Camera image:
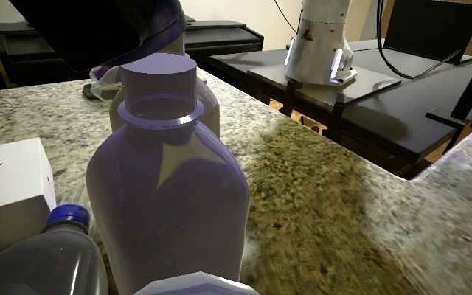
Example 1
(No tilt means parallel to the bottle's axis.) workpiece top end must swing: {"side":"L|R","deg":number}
{"side":"R","deg":22}
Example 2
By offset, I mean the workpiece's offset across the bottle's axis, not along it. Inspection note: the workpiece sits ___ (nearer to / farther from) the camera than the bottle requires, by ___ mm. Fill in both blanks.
Nearer to, 4.8 mm
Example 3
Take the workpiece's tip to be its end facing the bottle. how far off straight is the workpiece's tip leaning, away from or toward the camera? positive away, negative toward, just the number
+6°
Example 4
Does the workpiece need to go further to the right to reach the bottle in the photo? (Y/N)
Y
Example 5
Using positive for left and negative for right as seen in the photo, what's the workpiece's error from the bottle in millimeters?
+4.9 mm
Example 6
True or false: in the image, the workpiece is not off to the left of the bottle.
False
